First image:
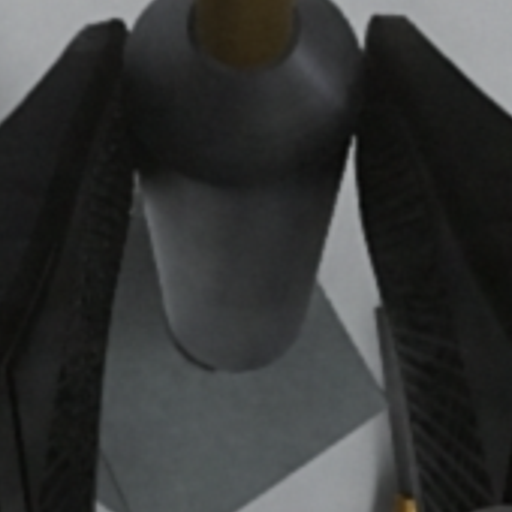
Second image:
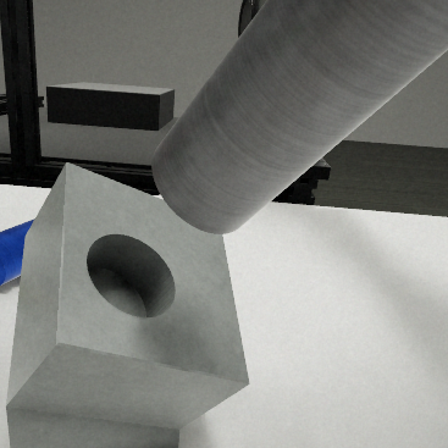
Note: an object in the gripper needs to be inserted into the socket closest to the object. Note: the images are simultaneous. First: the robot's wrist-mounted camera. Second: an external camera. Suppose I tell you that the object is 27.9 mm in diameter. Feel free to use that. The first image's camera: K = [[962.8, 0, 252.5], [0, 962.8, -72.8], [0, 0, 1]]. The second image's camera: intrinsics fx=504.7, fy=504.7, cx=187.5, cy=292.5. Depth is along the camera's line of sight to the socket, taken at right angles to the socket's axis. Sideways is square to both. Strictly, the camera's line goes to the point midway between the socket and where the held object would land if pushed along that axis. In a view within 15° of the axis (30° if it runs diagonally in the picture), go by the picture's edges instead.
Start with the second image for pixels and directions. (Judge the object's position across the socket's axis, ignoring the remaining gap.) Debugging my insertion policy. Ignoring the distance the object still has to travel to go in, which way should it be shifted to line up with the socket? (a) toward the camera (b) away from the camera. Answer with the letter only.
a
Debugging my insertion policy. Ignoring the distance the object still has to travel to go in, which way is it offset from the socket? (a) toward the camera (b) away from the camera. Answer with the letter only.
b
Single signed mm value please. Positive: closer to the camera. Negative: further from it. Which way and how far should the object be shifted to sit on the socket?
2
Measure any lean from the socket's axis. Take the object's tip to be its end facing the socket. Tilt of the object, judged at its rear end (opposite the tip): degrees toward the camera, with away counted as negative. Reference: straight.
9°
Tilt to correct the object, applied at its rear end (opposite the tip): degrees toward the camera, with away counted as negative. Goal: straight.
-9°
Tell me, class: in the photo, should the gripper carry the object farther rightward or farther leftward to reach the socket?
It should carry it farther rightward.
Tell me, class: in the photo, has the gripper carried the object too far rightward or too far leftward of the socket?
It has carried it too far leftward.
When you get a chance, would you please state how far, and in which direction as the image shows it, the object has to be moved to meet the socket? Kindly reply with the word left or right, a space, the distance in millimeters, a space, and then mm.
right 2 mm
